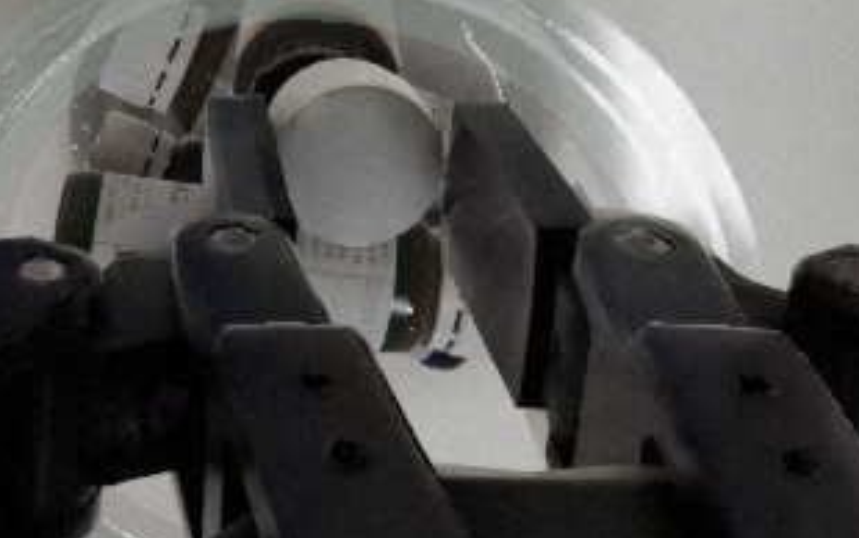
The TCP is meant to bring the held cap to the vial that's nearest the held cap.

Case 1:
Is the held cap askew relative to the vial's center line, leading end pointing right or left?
left

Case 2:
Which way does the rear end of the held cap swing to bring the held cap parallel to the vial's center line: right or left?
left

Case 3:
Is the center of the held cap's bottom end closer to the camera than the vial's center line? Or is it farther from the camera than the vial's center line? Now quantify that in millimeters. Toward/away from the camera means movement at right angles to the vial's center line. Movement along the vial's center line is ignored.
farther, 0.4 mm

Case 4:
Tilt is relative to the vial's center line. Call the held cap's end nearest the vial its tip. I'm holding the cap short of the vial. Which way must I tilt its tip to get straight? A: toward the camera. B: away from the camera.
A

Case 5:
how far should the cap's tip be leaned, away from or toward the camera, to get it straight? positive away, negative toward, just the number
-6°
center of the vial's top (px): (315, 116)
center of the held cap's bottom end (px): (341, 133)
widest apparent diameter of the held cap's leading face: 158 px
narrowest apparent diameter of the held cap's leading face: 147 px
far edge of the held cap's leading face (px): (342, 207)
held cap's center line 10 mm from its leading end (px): (353, 157)
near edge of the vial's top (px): (315, 53)
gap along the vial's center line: 4.5 mm
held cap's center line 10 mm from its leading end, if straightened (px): (341, 166)
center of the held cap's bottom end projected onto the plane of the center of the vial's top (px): (341, 119)
